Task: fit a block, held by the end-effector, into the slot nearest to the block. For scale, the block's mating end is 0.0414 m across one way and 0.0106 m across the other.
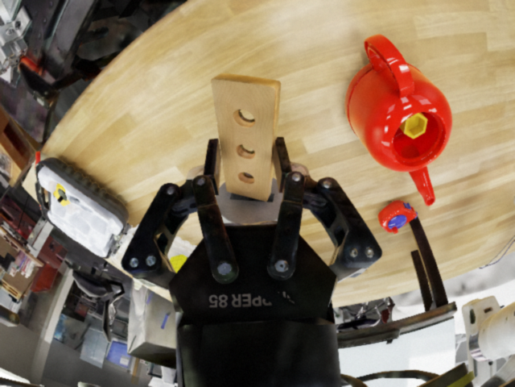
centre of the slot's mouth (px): (252, 196)
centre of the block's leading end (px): (248, 193)
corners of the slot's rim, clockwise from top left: (231, 191), (274, 193), (273, 202), (229, 199)
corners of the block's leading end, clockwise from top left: (231, 185), (270, 194), (267, 202), (227, 192)
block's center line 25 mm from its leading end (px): (248, 176)
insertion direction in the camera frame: [-0.01, 0.71, 0.71]
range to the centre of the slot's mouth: 22.2 cm
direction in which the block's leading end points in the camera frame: [-0.02, 0.60, 0.80]
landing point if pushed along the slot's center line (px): (248, 196)
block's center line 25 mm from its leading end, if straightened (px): (248, 173)

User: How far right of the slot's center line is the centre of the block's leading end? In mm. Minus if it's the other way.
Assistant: -3

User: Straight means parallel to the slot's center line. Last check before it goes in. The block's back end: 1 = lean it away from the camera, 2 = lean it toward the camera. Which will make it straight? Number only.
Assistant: 1

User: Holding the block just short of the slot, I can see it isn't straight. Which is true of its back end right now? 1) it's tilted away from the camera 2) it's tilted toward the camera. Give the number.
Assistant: 2

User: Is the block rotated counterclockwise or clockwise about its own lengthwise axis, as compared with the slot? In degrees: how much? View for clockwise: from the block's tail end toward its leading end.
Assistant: 11° clockwise
